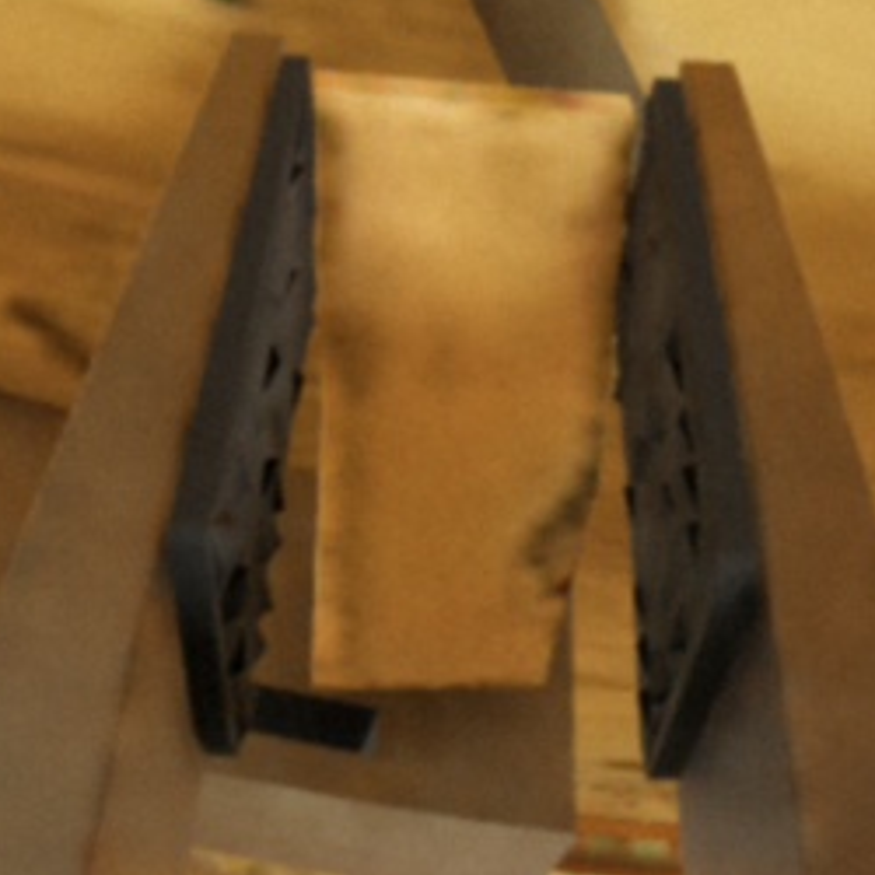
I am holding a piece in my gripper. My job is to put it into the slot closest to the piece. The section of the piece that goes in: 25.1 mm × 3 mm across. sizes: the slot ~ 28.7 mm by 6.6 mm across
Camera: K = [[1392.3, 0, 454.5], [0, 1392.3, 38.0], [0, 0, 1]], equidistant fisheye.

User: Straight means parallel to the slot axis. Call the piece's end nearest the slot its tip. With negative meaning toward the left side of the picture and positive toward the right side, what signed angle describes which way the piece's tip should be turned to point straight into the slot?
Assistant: -11°

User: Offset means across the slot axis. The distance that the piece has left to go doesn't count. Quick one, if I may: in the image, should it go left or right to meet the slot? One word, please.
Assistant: left

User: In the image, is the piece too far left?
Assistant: No

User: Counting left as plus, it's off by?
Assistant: -16.8 mm

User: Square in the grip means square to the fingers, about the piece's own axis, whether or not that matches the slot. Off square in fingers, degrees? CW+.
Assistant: -7°

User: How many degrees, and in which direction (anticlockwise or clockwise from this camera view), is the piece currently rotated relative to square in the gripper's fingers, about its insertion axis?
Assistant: 7°, anticlockwise

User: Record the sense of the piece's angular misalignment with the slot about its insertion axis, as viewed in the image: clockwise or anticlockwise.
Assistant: anticlockwise

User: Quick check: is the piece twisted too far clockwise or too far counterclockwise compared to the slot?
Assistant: counterclockwise

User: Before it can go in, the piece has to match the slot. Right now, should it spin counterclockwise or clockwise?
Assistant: clockwise

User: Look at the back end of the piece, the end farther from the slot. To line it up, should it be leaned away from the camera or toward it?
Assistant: Away

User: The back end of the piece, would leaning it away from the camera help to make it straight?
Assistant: Yes
